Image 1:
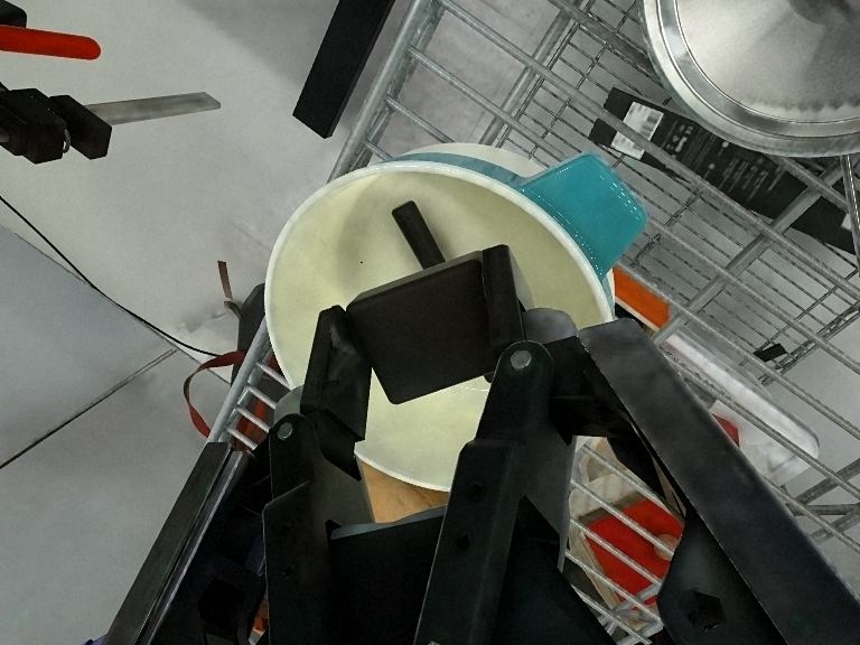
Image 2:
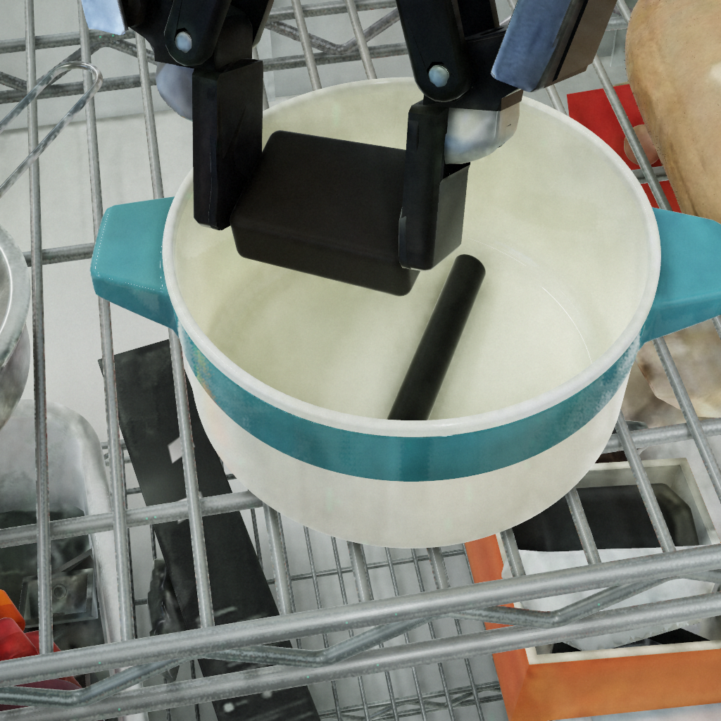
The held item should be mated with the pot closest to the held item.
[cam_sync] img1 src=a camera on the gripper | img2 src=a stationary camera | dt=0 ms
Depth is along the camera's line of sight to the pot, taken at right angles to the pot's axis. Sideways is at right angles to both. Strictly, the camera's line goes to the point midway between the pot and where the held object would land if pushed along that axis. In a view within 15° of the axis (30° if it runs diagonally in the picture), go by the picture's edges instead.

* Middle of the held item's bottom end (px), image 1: (442, 319)
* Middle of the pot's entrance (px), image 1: (422, 350)
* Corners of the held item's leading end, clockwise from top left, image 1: (356, 294), (487, 241), (532, 345), (402, 386)
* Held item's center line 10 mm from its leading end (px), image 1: (433, 331)
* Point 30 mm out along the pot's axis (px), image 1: (389, 399)
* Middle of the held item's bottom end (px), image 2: (343, 229)
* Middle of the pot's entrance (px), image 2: (412, 231)
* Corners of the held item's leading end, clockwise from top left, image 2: (285, 165), (457, 199), (408, 301), (227, 260)
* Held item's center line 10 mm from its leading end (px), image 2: (338, 200)
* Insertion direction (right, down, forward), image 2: [0.01, 0.65, 0.76]
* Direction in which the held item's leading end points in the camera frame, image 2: [0.10, 0.63, 0.77]
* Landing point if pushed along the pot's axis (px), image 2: (343, 242)
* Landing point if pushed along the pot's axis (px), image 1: (446, 313)
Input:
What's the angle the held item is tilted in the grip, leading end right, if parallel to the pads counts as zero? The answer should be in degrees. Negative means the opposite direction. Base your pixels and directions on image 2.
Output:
-3
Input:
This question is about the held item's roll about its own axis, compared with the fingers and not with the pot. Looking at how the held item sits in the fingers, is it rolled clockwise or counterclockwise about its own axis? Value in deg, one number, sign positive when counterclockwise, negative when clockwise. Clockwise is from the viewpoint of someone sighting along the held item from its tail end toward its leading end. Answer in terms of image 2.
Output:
1
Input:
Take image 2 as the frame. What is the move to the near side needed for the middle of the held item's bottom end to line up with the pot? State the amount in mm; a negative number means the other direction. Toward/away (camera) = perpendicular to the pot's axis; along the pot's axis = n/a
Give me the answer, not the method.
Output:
-4.0
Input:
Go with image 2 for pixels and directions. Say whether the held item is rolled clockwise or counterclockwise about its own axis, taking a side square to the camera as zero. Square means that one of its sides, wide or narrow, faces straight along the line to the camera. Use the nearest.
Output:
Clockwise
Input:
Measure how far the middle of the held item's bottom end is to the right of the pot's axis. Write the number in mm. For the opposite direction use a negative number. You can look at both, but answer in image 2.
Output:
-17.1
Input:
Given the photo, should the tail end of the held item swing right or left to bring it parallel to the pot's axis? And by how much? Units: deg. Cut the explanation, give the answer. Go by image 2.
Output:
Right, 5°
